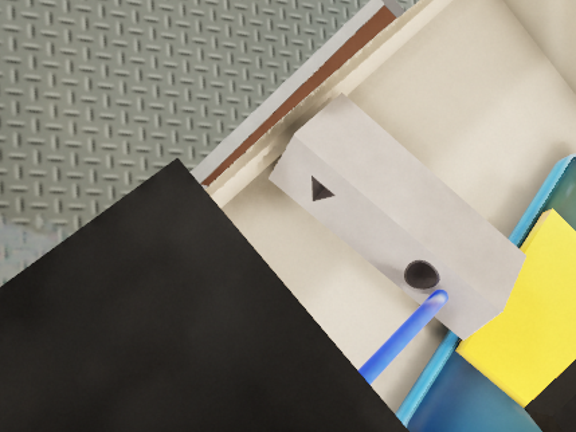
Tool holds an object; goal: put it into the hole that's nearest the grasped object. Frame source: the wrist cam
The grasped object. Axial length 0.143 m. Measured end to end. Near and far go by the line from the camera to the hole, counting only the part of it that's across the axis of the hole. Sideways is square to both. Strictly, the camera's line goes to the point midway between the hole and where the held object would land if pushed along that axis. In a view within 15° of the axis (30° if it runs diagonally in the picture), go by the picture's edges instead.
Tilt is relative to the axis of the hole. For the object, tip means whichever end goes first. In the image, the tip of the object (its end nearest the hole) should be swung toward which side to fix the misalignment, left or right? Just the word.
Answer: left
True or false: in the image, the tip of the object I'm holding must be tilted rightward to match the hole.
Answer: False
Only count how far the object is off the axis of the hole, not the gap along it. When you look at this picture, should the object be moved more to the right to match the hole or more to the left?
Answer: left
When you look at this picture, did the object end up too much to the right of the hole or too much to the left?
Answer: right
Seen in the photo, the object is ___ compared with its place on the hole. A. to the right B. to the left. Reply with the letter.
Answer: A
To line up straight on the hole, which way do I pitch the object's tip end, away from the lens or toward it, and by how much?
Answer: Away from the lens, 4.5°
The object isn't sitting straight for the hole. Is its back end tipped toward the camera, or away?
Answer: Away
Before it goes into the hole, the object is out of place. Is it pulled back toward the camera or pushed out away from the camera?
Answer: Pushed out
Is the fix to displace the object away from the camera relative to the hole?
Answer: No
